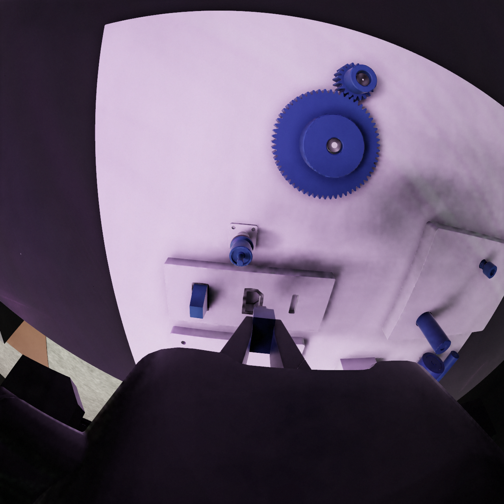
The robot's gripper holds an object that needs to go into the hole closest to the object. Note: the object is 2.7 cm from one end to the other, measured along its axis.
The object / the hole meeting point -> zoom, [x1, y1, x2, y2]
[220, 280, 320, 380]
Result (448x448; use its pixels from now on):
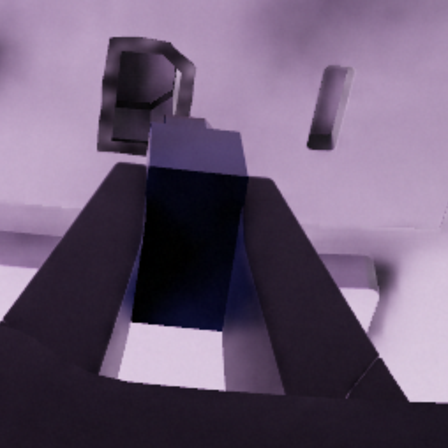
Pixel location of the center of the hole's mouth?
(146,99)
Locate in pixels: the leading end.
(184,171)
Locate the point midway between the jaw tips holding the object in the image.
(180,197)
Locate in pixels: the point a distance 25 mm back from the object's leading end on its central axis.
(187,245)
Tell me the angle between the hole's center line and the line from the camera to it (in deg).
39 degrees
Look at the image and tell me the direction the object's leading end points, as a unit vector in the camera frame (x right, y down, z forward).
[0.02, -0.11, 0.99]
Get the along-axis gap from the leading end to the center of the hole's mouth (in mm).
18.7 mm
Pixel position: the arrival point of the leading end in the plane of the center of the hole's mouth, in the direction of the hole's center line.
(182,90)
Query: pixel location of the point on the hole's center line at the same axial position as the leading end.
(145,180)
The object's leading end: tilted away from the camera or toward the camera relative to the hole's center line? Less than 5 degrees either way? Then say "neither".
Away
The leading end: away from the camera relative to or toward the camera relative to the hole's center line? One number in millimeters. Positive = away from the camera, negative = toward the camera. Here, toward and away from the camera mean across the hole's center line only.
-1.7
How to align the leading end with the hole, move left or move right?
Left
